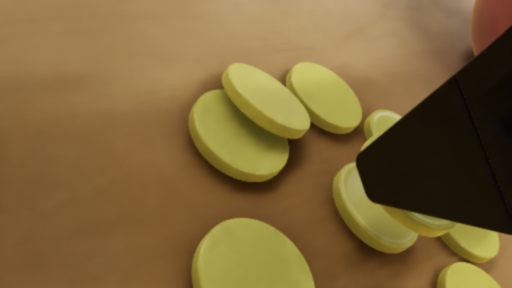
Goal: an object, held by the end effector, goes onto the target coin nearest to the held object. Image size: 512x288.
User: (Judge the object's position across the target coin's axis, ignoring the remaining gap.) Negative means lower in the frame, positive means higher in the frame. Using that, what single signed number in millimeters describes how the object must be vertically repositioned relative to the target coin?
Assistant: +0.6 mm
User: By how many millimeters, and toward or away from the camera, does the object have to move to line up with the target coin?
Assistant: 11.9 mm away from the camera.
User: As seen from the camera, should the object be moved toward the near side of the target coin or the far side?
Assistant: far
